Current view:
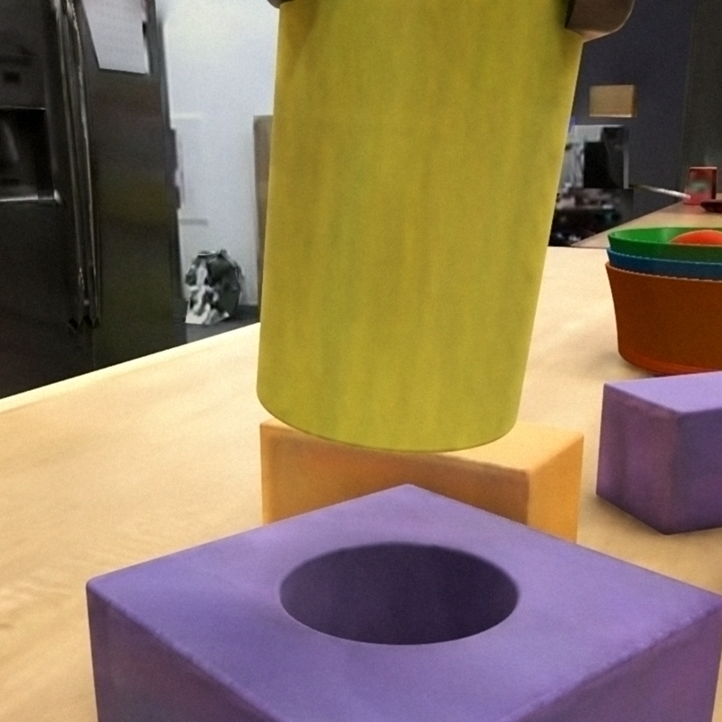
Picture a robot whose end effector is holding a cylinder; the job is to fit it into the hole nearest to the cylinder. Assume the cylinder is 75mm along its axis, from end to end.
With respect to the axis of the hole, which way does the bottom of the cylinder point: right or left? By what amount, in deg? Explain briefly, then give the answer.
Bottom at (386, 403)
50 mm back along its center line: (430, 32)
If it were straight, that would be at (390, 33)
The difference has a component of 39.5 px right
At about 7.78 px/mm, that's 39.5 / 7.78 = 5.1 mm
Its tail end leans asin(5.1 / 50) = 6° that way, so its bottom points left
So: left, 6°

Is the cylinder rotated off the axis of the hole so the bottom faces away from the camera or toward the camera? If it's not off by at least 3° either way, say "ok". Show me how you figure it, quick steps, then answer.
If it were straight, the cylinder would be seen about 76° from end-on
It's seen about 70° from end-on
Its tail end leans 76 - 70 = 6° toward the camera, so its bottom points away from the camera
So: away

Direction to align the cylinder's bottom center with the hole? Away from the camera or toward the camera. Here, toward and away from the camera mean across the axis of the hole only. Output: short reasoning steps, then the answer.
Bottom at (386, 403), hole at (397, 587)
Gap along the axis ≈ 32.9 mm
Pushed straight in, it lands at (384, 605)
Its miss has a component of 18.8 px toward the camera
Scale that way ≈ 2.75 px/mm
Offset = 18.8 / 2.75 = 6.8 mm
So: away

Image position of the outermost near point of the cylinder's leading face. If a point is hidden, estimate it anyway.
(383, 453)

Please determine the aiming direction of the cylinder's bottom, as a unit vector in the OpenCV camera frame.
[-0.10, 0.91, 0.40]

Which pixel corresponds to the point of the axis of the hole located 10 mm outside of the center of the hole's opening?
(398, 530)

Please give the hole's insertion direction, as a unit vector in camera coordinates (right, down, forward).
[0.00, 0.95, 0.31]

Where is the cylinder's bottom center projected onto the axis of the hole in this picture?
(400, 392)
